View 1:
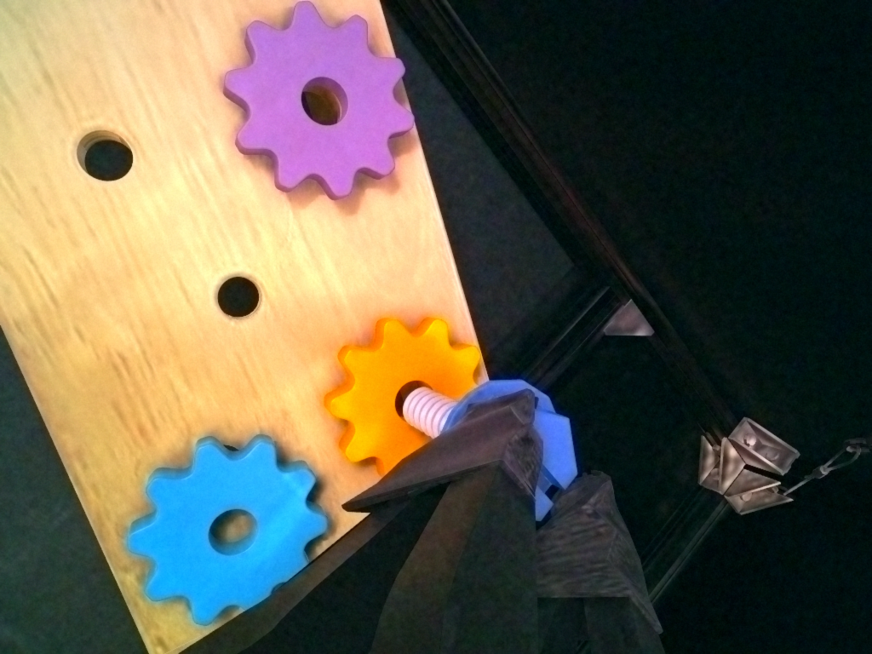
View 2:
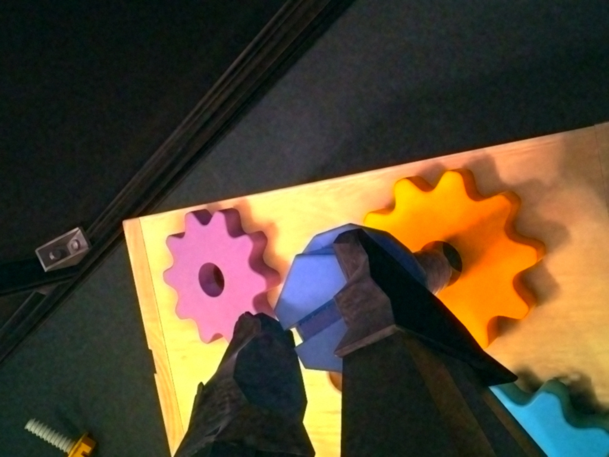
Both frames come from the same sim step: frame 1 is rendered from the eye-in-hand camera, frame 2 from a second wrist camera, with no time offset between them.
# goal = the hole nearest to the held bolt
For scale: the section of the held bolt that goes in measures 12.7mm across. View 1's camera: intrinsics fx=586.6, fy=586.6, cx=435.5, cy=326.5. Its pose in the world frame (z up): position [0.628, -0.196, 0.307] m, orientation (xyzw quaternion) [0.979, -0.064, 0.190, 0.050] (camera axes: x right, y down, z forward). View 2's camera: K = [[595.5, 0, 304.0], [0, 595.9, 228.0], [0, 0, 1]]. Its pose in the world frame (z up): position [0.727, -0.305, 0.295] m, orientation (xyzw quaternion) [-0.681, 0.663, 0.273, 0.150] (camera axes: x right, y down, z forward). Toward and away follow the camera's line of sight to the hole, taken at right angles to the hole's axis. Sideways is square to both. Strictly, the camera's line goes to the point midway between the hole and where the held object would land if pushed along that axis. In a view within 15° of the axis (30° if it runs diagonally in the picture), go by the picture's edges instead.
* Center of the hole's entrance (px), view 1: [415, 401]
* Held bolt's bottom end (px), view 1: [419, 403]
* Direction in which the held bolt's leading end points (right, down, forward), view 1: [-0.44, -0.10, 0.89]
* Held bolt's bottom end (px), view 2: [433, 267]
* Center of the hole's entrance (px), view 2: [439, 263]
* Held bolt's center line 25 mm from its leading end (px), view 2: [397, 282]
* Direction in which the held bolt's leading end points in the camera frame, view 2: [0.54, -0.09, 0.84]
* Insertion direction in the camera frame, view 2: [0.57, -0.16, 0.81]
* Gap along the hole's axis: 4 mm
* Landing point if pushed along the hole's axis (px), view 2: [438, 264]
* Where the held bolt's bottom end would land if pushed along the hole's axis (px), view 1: [415, 401]
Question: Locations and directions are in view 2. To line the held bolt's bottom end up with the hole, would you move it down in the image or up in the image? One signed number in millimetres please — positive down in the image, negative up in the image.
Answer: 0
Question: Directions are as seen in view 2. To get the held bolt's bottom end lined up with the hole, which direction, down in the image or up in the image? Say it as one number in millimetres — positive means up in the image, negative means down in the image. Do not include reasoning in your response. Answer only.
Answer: 0
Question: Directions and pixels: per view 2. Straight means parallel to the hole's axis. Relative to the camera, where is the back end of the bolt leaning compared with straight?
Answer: Toward the camera
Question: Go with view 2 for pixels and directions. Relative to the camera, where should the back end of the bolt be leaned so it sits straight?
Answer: Away from the camera
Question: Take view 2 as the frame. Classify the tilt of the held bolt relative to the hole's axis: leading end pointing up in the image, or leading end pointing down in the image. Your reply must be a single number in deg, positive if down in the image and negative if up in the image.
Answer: 2
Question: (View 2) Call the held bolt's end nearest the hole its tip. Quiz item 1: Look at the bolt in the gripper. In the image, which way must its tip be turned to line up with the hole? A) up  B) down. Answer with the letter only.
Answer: A
